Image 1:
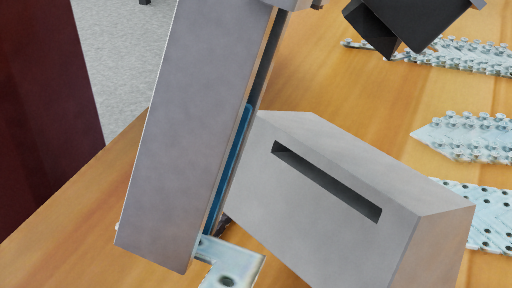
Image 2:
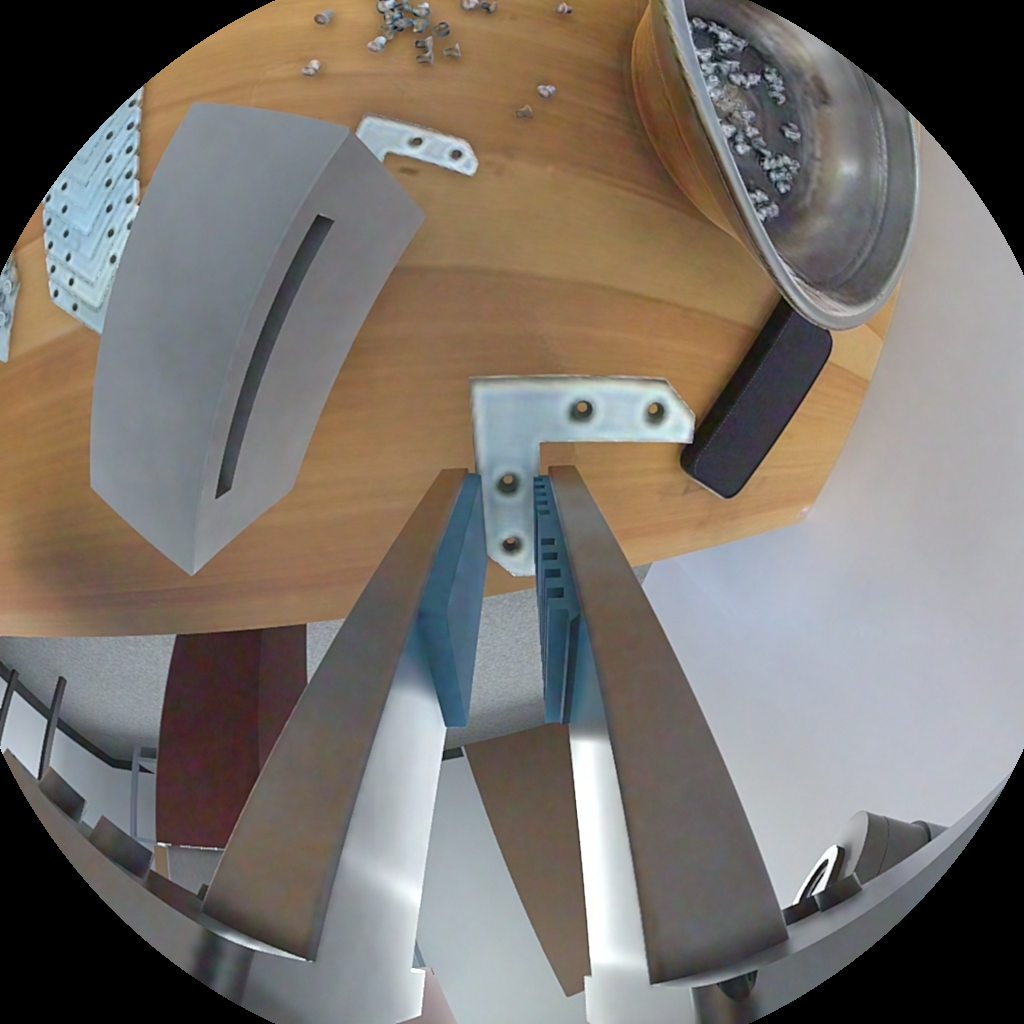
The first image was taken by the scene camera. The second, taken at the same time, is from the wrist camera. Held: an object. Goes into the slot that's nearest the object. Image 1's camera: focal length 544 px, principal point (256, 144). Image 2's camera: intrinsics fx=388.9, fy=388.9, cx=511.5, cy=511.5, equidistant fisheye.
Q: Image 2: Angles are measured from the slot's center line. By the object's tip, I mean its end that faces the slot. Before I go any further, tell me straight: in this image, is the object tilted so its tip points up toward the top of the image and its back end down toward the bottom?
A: Yes
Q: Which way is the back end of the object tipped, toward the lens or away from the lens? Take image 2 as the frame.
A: Away from the lens
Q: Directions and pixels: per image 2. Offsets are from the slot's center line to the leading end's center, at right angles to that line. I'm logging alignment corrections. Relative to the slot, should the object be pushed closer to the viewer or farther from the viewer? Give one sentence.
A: It should be pushed closer to the viewer.
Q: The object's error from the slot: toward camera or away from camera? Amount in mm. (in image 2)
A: Away from camera, 15.6 mm.
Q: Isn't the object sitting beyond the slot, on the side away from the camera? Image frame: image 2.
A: Yes
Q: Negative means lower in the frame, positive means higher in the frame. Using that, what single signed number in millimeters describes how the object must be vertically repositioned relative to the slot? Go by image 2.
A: -17.0 mm
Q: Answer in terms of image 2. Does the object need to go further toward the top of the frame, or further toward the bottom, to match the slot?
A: Further toward the bottom
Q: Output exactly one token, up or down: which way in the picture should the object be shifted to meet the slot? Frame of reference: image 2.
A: down
